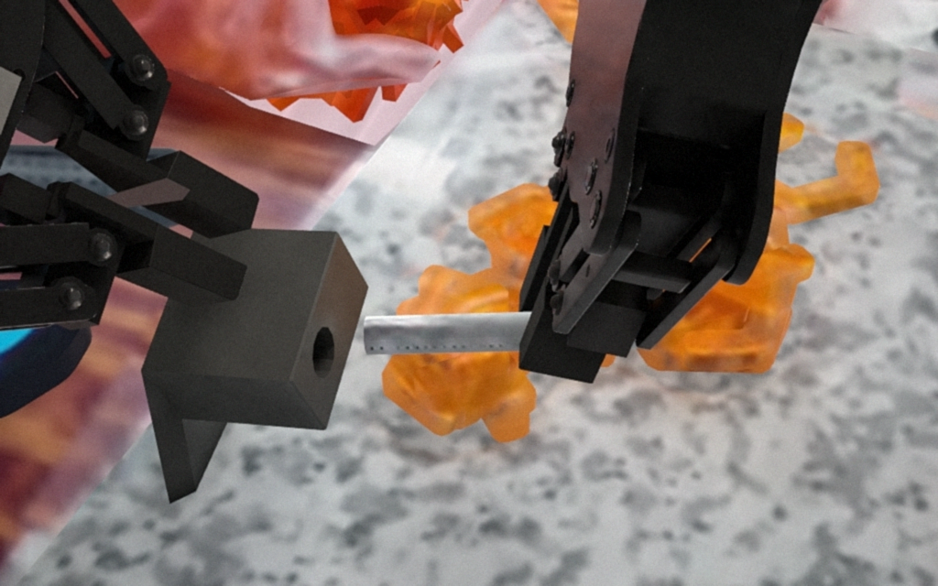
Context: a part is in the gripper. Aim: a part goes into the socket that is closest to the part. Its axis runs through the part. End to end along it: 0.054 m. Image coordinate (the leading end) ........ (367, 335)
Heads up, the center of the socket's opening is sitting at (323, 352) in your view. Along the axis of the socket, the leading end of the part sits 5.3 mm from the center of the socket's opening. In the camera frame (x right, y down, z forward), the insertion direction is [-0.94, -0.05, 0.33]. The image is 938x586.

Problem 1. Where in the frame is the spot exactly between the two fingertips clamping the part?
(553, 346)
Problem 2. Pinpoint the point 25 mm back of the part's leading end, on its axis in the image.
(490, 332)
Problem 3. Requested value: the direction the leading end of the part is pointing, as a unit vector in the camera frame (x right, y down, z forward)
[-0.99, 0.03, 0.12]
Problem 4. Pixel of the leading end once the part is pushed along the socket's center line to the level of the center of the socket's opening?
(343, 334)
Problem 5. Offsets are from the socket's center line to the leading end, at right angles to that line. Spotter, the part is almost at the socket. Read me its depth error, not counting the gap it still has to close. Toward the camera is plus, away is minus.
-8.9 mm
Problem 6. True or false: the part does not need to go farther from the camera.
True
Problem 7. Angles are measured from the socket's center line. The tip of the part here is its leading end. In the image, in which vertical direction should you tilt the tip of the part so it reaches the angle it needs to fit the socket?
Up
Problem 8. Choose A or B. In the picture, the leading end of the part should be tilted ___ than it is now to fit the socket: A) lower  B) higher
B
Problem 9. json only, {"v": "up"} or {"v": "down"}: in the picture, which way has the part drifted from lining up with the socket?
{"v": "up"}
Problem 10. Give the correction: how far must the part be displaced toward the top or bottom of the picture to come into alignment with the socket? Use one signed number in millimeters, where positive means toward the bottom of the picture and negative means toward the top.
+3.9 mm
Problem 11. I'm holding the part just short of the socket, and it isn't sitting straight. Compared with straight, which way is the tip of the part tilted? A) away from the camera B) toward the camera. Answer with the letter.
B
